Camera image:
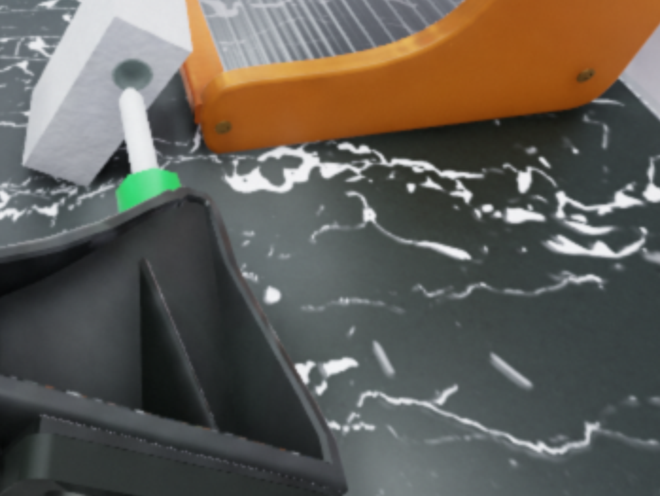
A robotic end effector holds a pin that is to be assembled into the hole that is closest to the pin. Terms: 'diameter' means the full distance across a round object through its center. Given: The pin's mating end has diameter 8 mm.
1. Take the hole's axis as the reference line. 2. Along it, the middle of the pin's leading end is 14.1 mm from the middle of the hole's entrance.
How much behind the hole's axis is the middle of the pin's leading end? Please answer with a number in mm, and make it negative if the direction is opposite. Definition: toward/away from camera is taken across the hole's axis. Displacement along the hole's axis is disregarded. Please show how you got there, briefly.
Leading end at [129, 92], hole at [132, 75]
Gap along the axis ≈ 14.1 mm
Pushed straight in, it lands at [128, 66]
Its miss has a component of 9.2 px toward the viewer
Scale that way ≈ 2.25 px/mm
Offset = 9.2 / 2.25 = 4.1 mm
Answer: -4.1

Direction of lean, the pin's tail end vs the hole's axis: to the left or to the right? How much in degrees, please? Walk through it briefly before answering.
Leading end at [129, 92]
30 mm back along its center line: [142, 157]
If it were straight, that would be at [131, 158]
The difference has a component of 11.6 px to the right
At about 3.31 px/mm, that's 11.6 / 3.31 = 3.5 mm
Its tail end leans asin(3.5 / 30) = 7° that way, so its leading end points to the left
Answer: 7° right

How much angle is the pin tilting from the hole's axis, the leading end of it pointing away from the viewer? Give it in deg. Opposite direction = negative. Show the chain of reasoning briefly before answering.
Leading end at [129, 92]
30 mm back along its center line: [142, 157]
If it were straight, that would be at [131, 158]
The difference has a component of 0.2 px toward the viewer
At about 2.24 px/mm, that's 0.2 / 2.24 = 0.1 mm
Its tail end leans asin(0.1 / 30) = 0° that way
Answer: 0

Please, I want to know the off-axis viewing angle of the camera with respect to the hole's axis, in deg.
39

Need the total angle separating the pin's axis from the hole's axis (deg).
7

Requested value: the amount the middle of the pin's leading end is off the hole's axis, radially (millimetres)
4.3
